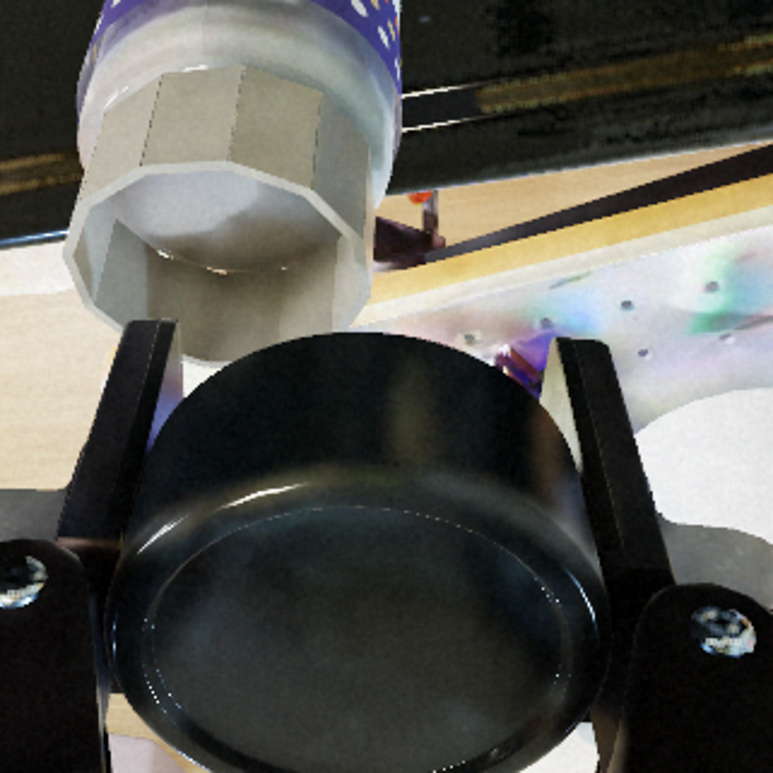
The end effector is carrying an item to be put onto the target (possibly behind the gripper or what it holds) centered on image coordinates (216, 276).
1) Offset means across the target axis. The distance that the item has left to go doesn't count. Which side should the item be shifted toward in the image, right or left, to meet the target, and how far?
Left, 19 mm
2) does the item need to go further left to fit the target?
yes
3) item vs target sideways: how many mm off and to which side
19 mm, right
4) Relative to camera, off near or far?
Near
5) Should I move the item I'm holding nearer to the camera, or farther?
I should move it farther.
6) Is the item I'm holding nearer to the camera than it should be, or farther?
It's nearer than it should be.
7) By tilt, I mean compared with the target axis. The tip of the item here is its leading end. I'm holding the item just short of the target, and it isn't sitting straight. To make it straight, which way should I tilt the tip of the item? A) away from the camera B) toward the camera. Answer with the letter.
B
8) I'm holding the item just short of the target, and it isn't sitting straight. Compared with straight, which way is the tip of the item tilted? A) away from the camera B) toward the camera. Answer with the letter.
A
